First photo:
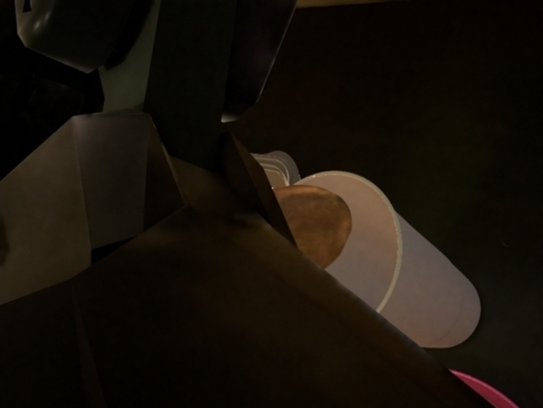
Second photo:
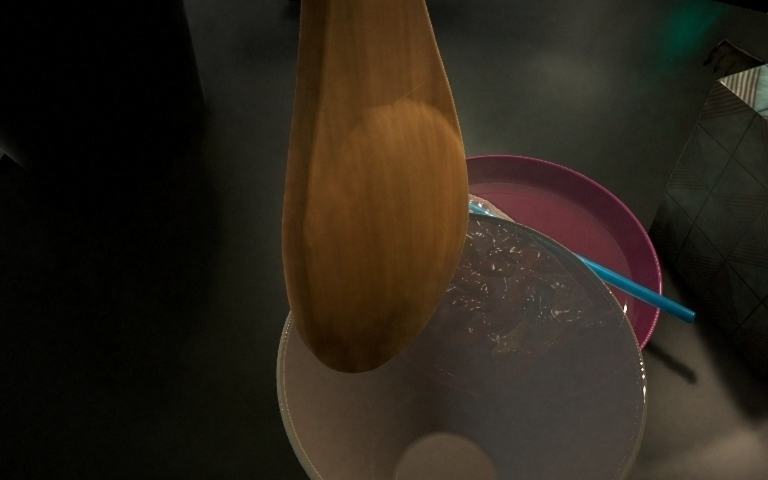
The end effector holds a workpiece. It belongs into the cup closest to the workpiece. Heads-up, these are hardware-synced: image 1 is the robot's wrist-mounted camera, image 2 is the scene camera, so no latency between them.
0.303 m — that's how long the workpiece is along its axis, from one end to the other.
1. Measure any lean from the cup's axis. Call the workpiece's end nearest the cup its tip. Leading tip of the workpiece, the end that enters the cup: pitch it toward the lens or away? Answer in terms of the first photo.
Toward the lens
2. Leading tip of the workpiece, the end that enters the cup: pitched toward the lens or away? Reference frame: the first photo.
Away
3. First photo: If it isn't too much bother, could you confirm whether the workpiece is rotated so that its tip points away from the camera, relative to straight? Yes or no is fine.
Yes
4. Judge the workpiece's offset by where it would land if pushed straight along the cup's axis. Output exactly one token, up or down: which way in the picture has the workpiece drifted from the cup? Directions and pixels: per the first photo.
up
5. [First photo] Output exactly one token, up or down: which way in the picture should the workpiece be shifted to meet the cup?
down
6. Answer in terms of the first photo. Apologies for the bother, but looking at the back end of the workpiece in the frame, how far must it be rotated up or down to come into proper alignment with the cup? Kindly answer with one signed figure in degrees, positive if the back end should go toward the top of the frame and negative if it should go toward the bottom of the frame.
+8.3°
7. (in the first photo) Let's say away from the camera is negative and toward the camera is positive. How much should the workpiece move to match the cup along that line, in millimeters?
-12 mm
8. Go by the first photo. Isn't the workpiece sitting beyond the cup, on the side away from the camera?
No
